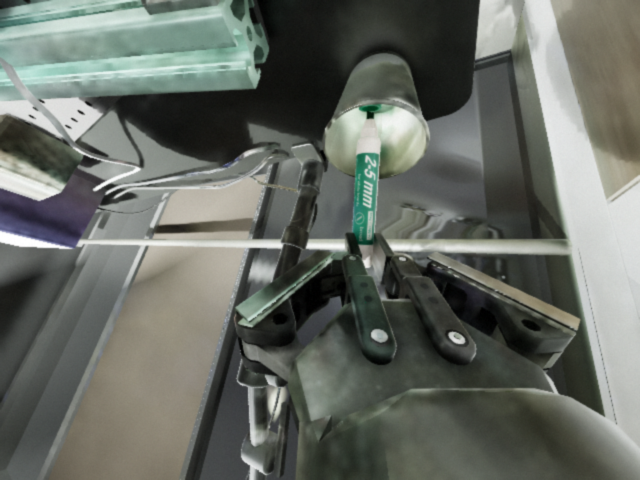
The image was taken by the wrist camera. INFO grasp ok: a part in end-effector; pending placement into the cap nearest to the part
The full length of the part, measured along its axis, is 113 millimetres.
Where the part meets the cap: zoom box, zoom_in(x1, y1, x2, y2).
zoom_in(310, 70, 410, 170)
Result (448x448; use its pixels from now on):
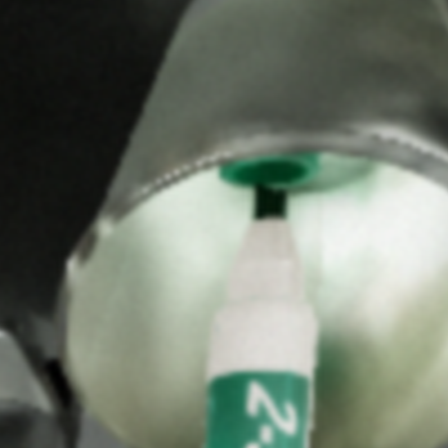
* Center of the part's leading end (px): [267, 184]
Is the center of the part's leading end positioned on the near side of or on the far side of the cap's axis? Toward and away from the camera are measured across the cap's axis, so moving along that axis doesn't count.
Near side
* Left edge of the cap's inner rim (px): [230, 175]
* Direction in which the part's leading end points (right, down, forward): [0.04, -0.99, -0.12]
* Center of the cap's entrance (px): [269, 173]
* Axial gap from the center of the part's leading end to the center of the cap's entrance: 2.7 mm
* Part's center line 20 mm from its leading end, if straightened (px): [259, 319]
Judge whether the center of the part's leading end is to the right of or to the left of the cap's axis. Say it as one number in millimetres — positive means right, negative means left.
-0.2
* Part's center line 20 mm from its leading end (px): [259, 315]
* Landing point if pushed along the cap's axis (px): [269, 165]
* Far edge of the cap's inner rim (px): [268, 185]
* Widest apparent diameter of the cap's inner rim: 78 px
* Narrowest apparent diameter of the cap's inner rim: 25 px
